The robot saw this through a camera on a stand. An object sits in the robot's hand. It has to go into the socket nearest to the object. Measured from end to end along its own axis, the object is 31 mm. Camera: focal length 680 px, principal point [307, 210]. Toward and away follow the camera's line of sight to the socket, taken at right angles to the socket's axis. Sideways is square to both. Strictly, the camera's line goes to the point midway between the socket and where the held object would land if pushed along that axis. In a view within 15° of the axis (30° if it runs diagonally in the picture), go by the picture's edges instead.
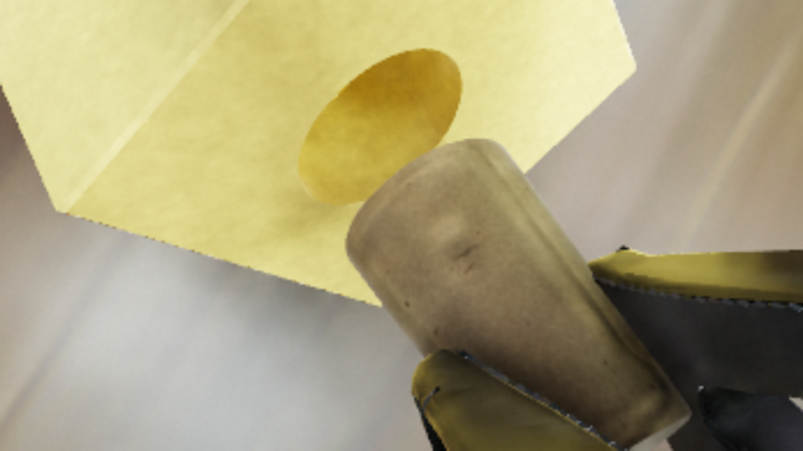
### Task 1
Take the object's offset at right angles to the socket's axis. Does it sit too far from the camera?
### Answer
No.
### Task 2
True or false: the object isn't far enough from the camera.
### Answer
True
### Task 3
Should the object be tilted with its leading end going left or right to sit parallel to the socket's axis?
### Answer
Left
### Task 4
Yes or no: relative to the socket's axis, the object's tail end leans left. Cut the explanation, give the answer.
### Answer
Yes
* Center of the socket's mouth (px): [383, 133]
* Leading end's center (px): [427, 207]
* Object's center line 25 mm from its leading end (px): [574, 404]
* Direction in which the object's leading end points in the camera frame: [-0.44, -0.71, 0.55]
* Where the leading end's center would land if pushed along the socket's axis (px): [366, 138]
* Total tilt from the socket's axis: 4°
